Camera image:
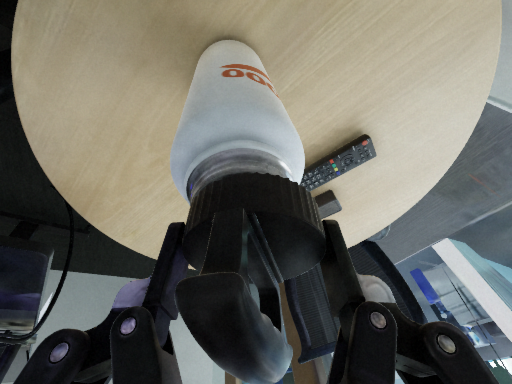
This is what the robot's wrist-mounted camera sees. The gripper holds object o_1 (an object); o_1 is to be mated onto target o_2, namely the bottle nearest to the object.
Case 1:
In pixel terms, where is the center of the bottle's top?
x=243, y=212

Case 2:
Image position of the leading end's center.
x=254, y=220

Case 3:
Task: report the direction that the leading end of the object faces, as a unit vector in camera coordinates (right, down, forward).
[-0.02, -0.71, 0.70]

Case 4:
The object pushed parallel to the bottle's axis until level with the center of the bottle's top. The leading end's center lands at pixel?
x=253, y=211

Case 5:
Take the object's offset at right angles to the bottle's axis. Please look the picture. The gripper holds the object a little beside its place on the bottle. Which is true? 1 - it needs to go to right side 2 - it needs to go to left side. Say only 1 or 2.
2

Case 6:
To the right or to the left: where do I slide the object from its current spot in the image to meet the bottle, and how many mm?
To the left, 5.3 mm

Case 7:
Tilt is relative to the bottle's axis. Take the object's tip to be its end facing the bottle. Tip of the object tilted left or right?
Right

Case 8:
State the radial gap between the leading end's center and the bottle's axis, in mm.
5.4
